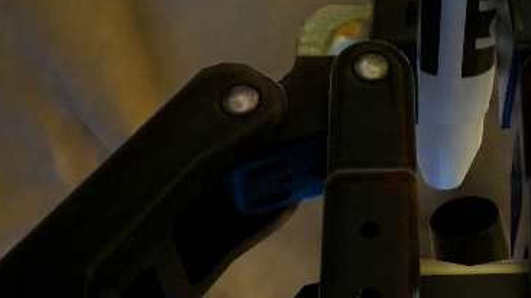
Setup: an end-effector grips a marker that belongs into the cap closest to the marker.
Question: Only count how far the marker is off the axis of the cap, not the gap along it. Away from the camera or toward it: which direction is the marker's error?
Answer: Toward the camera.
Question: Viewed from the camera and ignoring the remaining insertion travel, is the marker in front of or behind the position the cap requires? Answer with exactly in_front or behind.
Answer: in_front
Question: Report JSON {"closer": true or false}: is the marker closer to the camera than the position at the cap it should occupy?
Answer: {"closer": true}
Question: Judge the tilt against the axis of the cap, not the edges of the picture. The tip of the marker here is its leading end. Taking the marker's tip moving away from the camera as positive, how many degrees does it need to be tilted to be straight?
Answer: -3.3°
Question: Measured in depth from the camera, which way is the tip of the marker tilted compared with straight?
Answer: Away from the camera
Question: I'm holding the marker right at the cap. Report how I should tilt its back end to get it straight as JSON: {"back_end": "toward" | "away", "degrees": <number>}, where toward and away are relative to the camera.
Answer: {"back_end": "away", "degrees": 3.3}
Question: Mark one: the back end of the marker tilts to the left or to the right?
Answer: right
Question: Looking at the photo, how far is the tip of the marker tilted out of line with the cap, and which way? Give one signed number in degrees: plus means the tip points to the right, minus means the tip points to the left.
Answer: -12.6°
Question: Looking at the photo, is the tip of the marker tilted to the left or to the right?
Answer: To the left.
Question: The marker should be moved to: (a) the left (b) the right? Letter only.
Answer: b
